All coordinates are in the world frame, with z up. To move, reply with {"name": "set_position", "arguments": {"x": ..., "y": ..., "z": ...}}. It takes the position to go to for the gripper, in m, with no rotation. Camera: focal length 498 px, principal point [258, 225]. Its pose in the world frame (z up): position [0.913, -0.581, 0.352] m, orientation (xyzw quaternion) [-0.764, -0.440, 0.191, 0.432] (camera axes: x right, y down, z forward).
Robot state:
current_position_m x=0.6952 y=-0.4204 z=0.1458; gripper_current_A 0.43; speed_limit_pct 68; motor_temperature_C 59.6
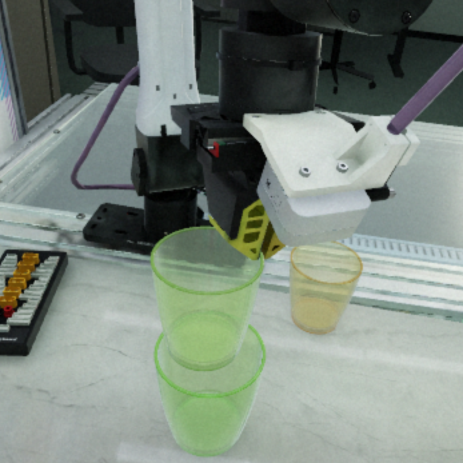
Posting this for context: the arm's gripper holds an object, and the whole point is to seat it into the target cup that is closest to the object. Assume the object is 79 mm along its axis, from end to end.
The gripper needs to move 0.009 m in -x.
{"name": "set_position", "arguments": {"x": 0.6862, "y": -0.4204, "z": 0.1458}}
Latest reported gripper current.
0.43 A
